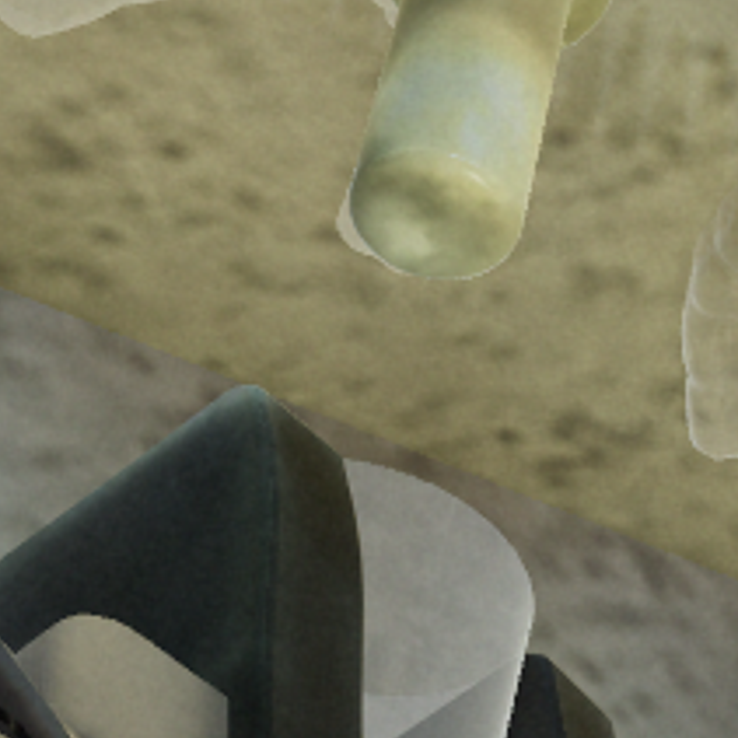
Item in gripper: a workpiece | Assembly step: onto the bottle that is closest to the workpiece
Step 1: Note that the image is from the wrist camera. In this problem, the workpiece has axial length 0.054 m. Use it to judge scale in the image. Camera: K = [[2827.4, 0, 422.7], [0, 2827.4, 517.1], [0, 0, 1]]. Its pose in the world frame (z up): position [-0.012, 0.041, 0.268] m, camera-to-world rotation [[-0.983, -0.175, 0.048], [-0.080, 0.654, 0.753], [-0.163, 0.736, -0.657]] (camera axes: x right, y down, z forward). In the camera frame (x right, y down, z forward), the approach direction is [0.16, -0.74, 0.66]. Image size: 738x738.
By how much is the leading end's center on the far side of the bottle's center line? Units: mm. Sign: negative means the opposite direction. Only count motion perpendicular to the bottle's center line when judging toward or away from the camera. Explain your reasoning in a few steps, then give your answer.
Leading end at (354, 581), bottle at (432, 223)
Gap along the axis ≈ 35.8 mm
Pushed straight on, it lands at (450, 179)
Its miss has a component of 47.0 px to the near side
Scale that way ≈ 10.97 px/mm
Offset = 47.0 / 10.97 = 4.3 mm
So: -4.3
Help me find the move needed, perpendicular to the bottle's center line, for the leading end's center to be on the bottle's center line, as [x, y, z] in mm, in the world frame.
[0.9, 4.2, 0.0]
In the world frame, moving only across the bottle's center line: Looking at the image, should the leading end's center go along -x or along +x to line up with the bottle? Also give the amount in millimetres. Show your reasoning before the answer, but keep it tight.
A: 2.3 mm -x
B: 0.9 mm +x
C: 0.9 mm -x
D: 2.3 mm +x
Move right ≈ -0.5 mm, along [-1.00, 0.09, 0.00]
Move to the far side ≈ 4.3 mm, along [0.09, 1.00, 0.00]
x: -0.5 × -1.0 + 4.3 × 0.09 = 0.9 mm
So: B
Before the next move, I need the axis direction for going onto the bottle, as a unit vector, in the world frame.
[0.00, 0.00, -1.00]
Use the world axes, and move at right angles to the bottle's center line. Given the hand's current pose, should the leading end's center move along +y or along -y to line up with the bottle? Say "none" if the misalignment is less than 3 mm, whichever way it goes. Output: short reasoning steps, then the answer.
Move right ≈ -0.5 mm, along [-1.00, 0.09, 0.00]
Move to the far side ≈ 4.3 mm, along [0.09, 1.00, 0.00]
y: -0.5 × 0.09 + 4.3 × 1.0 = 4.3 mm
So: +y
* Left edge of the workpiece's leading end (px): (177, 536)
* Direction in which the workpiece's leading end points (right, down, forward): [0.18, -0.74, 0.65]
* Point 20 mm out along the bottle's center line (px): (381, 433)
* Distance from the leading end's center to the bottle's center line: 4.3 mm
